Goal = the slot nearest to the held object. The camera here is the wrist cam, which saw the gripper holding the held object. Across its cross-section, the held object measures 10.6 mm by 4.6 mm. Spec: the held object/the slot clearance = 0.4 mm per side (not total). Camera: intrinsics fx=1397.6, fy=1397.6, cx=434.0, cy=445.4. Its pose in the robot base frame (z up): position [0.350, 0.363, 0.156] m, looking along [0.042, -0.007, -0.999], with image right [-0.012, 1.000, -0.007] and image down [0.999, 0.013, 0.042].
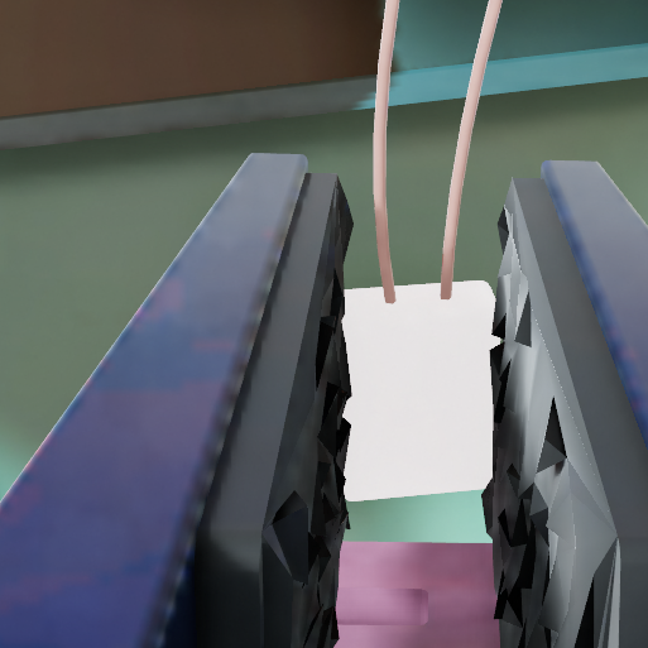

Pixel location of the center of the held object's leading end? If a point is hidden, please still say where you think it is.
(413, 480)

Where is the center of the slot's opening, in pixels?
(351, 605)

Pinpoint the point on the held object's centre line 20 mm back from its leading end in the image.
(418, 221)

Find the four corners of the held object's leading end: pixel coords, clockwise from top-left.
(335, 468), (479, 455), (493, 492), (344, 506)

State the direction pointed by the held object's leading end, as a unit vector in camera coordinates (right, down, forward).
[-0.02, 0.83, 0.56]

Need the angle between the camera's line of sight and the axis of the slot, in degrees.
59.9°

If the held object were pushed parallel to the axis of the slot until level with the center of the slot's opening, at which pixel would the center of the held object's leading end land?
(413, 607)

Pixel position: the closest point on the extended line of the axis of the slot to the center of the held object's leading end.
(349, 478)

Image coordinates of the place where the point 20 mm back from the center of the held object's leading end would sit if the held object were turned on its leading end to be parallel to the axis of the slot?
(414, 202)

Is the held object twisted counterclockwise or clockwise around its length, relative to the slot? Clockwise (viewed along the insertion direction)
counterclockwise

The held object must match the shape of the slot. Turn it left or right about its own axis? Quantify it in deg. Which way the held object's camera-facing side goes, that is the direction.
left, 11.7°

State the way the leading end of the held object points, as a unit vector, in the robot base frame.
[0.85, -0.02, -0.52]

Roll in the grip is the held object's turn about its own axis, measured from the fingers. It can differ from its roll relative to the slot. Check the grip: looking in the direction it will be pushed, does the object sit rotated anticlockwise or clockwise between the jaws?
It sits rotated anticlockwise between the jaws.

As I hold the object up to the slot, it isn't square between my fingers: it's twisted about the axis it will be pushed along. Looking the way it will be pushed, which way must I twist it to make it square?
Clockwise

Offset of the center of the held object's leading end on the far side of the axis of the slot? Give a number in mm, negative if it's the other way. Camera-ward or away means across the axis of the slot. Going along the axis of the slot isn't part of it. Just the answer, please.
-0.3

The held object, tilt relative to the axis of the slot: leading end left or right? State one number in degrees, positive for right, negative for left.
-0.5

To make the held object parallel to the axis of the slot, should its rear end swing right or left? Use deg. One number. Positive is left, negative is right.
0.5

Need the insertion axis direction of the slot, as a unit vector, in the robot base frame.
[0.93, 0.00, -0.36]

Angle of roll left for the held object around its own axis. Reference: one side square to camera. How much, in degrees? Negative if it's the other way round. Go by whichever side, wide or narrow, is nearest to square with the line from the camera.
-11.0

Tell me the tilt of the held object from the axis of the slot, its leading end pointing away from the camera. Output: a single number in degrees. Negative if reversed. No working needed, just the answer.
10.4

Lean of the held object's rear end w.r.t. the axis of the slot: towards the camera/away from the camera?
towards
